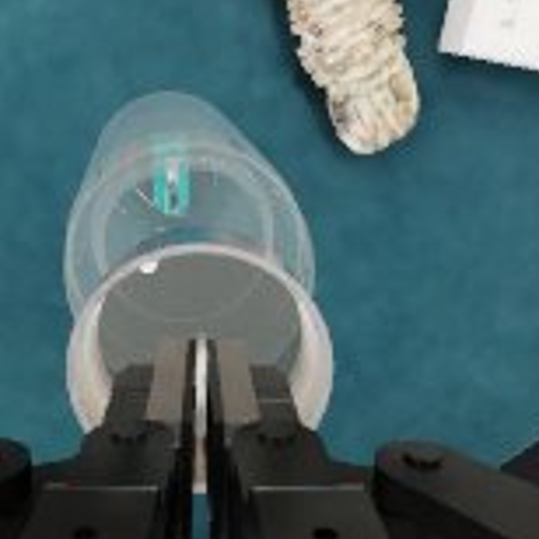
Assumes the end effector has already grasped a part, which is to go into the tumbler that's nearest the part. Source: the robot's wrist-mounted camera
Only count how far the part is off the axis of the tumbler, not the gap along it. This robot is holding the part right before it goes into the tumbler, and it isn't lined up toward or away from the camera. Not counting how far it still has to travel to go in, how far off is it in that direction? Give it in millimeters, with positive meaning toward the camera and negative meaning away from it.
-3 mm
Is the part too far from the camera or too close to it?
Too far from the camera, by 3 mm.
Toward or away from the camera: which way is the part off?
Away from the camera
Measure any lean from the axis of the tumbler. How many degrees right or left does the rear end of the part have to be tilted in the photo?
3° right.
